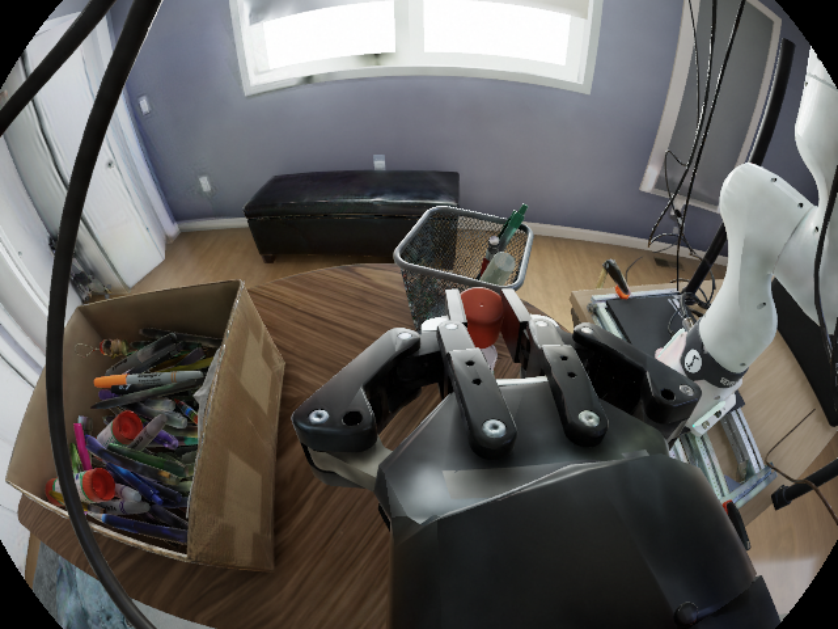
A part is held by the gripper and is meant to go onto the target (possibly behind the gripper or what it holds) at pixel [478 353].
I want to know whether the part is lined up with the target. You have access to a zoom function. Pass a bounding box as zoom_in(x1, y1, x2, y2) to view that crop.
zoom_in(380, 280, 520, 420)
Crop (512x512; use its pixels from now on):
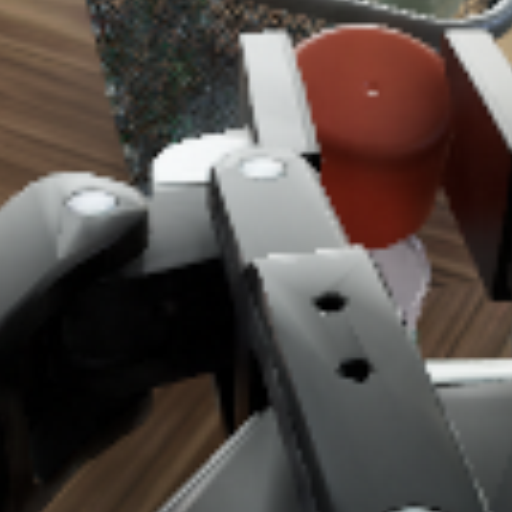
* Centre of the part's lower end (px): [352, 180]
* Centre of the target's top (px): [360, 265]
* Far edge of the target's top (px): [371, 211]
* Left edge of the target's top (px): [291, 249]
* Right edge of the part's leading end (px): [435, 199]
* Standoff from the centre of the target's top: 20.1 mm
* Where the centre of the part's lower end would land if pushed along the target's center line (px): [335, 259]
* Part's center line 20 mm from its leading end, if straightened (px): [370, 88]
